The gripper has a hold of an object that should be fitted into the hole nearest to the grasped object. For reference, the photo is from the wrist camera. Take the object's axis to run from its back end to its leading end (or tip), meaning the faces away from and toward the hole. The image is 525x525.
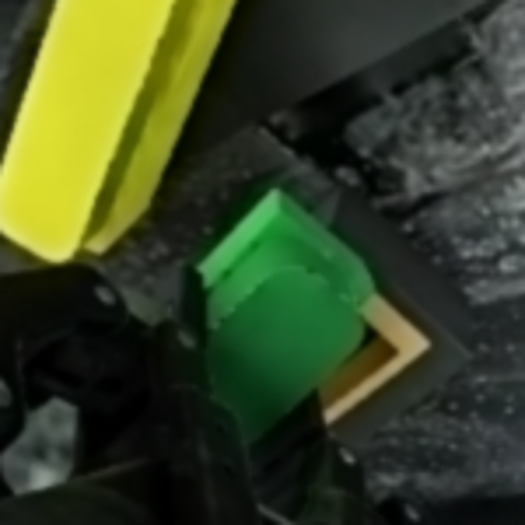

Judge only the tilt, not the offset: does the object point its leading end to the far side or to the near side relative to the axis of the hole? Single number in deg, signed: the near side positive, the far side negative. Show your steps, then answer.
Leading end at (236, 310)
30 mm back along its center line: (240, 369)
If it were straight, that would be at (205, 370)
The difference has a component of 11.8 px to the near side
At about 3.6 px/mm, that's 11.8 / 3.6 = 3.3 mm
Its back end leans asin(3.3 / 30) = 6° that way, so its leading end points to the far side
So: -6

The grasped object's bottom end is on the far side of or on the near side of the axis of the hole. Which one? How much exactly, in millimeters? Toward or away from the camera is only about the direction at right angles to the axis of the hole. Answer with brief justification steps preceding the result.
Leading end at (236, 310), hole at (278, 381)
Gap along the axis ≈ 9.0 mm
Pushed straight in, it lands at (244, 295)
Its miss has a component of 67.4 px to the near side
Scale that way ≈ 3.05 px/mm
Offset = 67.4 / 3.05 = 22.1 mm
So: near side, 22.1 mm

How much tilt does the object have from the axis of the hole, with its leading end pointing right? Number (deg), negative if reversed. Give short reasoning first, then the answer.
Leading end at (236, 310)
30 mm back along its center line: (240, 369)
If it were straight, that would be at (205, 370)
The difference has a component of 31.7 px right
At about 4.49 px/mm, that's 31.7 / 4.49 = 7.1 mm
Its back end leans asin(7.1 / 30) = 14° that way, so its leading end points left
So: -14
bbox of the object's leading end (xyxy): [113, 185, 364, 417]
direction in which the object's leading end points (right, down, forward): [0.01, -0.16, 0.99]
